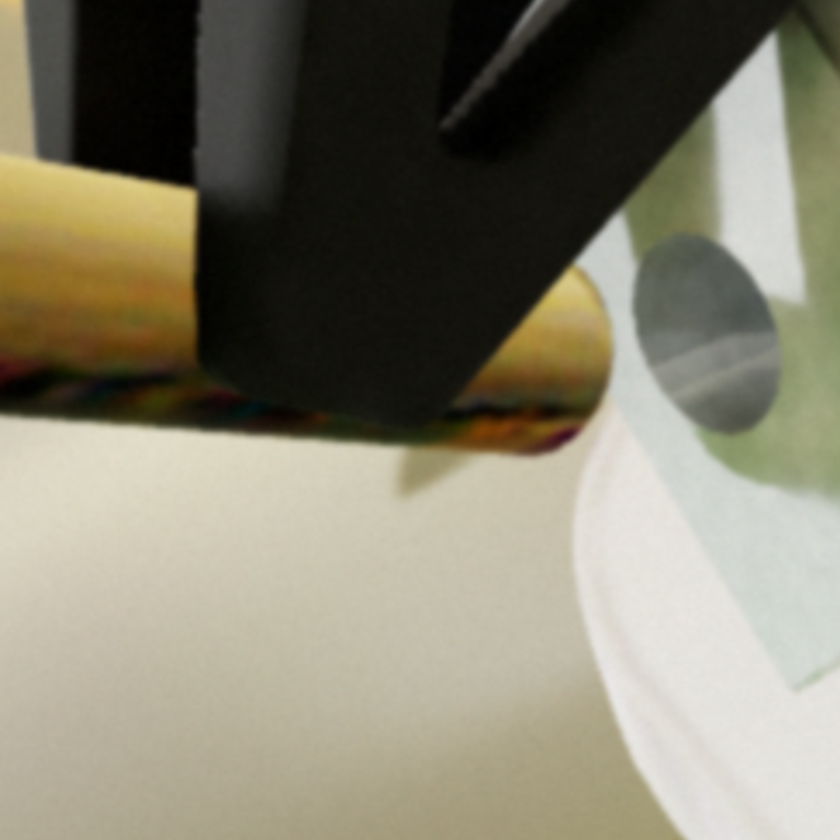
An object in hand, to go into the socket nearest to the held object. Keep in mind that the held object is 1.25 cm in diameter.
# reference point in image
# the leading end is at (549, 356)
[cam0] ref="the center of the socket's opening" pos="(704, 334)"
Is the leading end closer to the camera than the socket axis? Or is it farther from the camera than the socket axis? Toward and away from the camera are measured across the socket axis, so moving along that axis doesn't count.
closer

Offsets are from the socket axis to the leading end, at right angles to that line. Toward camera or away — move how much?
1 mm away from the camera.

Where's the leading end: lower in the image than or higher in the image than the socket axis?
higher

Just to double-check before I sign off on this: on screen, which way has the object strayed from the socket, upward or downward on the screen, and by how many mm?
Upward, 2 mm

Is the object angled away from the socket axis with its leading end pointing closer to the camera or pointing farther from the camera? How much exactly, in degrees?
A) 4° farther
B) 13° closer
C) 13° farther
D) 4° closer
C

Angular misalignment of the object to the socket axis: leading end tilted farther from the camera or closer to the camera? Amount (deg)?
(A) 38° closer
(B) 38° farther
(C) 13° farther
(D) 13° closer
C
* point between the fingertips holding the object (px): (234, 375)
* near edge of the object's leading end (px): (622, 334)
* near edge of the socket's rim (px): (770, 308)
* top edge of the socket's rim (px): (664, 235)
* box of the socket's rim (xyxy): [632, 233, 780, 433]
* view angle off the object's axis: 45°
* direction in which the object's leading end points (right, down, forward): [0.59, 0.15, 0.79]
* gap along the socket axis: 13 mm
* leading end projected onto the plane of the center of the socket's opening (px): (701, 296)
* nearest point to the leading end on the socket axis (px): (553, 397)
